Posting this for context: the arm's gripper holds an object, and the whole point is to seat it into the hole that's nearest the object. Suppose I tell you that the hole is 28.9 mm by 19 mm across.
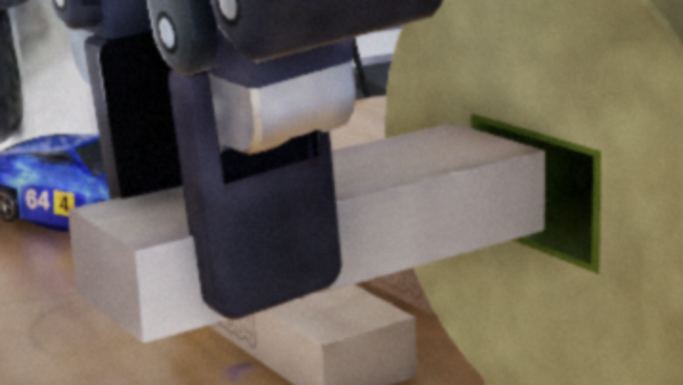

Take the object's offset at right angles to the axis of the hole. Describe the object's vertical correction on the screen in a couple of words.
Move it down
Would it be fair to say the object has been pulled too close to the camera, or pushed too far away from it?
pushed
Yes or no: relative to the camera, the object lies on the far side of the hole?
Yes
